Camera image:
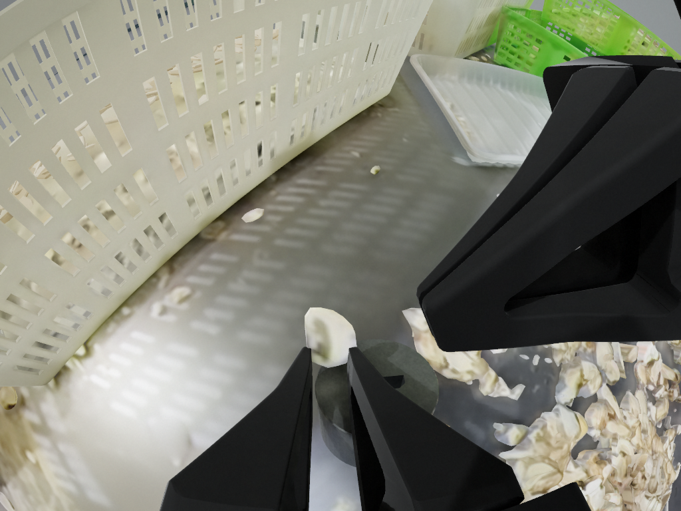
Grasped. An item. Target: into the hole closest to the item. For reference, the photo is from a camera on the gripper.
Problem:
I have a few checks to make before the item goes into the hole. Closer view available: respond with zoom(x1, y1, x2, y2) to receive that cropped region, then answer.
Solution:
zoom(270, 260, 470, 460)
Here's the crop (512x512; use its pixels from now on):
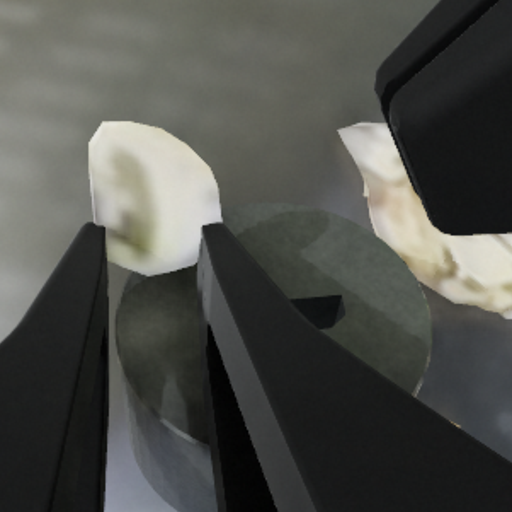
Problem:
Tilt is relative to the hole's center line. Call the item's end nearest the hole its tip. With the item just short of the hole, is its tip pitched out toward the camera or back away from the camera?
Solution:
Back away from the camera
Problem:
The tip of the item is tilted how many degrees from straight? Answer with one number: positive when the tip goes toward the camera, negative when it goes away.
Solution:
-2°
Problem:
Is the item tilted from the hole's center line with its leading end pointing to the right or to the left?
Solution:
Right
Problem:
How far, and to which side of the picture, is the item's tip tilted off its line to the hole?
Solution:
7° to the right
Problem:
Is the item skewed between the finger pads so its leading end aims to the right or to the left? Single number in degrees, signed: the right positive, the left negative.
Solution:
9
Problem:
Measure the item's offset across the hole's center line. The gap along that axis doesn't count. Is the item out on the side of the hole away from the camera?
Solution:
Yes
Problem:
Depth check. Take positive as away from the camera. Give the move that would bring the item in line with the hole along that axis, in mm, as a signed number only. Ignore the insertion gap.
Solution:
-2.4
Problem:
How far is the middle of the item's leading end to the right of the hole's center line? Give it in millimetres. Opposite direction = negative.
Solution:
-16.6
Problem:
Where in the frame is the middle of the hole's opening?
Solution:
(275, 317)
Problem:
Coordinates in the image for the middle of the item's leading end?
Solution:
(168, 269)
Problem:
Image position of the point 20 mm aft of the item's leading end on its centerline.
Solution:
(147, 183)
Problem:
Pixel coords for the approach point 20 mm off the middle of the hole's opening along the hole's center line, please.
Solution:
(287, 236)
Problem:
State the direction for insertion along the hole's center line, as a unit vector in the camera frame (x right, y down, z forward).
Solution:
[0.01, 0.84, 0.54]
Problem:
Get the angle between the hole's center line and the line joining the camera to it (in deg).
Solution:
34
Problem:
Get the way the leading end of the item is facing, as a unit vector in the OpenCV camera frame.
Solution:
[0.12, 0.82, 0.57]
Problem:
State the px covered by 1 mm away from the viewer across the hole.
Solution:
5.3
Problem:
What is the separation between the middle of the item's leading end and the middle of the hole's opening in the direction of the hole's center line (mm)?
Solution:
7.9
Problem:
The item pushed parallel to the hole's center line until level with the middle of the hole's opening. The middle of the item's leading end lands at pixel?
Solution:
(169, 299)
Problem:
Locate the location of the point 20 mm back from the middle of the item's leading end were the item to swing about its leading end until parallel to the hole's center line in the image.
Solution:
(165, 178)
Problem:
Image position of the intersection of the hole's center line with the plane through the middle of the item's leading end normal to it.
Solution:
(280, 287)
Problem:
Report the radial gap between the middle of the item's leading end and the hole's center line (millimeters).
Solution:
16.8
